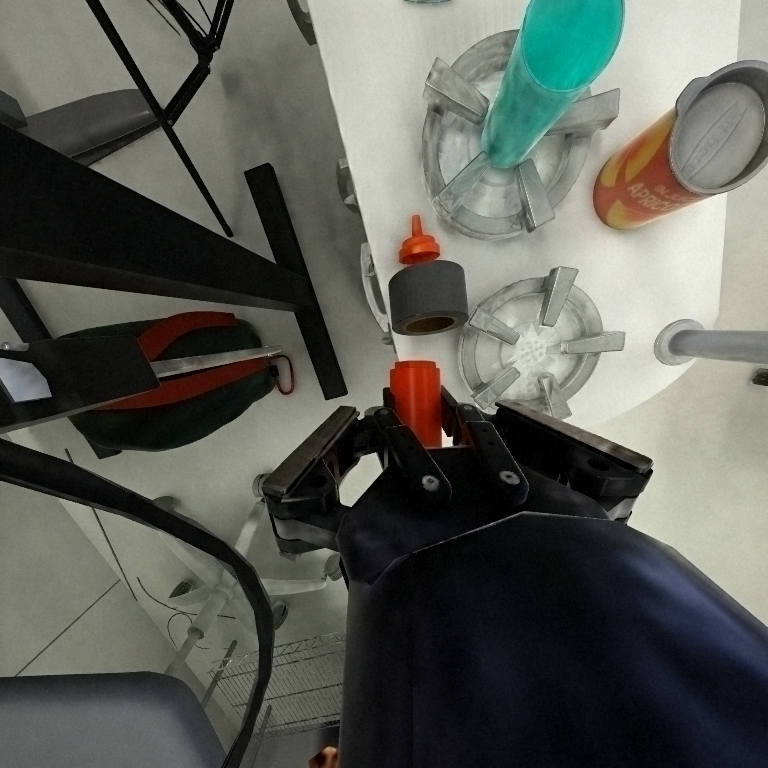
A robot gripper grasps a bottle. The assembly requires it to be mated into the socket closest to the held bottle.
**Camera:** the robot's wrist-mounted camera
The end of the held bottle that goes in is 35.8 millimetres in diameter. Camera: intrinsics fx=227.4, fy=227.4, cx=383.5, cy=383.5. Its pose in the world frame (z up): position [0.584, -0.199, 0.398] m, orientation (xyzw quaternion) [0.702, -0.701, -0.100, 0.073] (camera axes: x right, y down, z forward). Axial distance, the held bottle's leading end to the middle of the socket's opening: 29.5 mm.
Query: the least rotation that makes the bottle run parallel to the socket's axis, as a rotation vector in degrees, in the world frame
[1, 2, 5]

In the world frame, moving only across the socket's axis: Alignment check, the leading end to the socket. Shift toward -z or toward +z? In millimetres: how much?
Can't tell exactly from this view: probably between 15 mm -z and 4 mm -z. I'd look again from closer, or from another side.

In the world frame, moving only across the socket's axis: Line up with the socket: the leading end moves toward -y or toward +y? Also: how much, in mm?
-y, 15 mm

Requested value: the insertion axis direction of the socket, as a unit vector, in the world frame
[0.95, 0.09, -0.29]

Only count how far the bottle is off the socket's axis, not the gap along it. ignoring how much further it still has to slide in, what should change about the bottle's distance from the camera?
make it farther

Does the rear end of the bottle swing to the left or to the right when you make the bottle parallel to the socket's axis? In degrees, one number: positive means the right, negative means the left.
5

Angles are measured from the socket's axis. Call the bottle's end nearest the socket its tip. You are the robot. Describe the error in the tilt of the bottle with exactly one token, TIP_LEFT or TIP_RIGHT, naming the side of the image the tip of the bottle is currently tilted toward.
TIP_RIGHT
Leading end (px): x=414, y=362
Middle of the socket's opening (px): x=429, y=325
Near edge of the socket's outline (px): x=429, y=317
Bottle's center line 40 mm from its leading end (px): x=414, y=419
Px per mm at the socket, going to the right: 1.3
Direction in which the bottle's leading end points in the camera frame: [0.00, -1.00, 0.02]
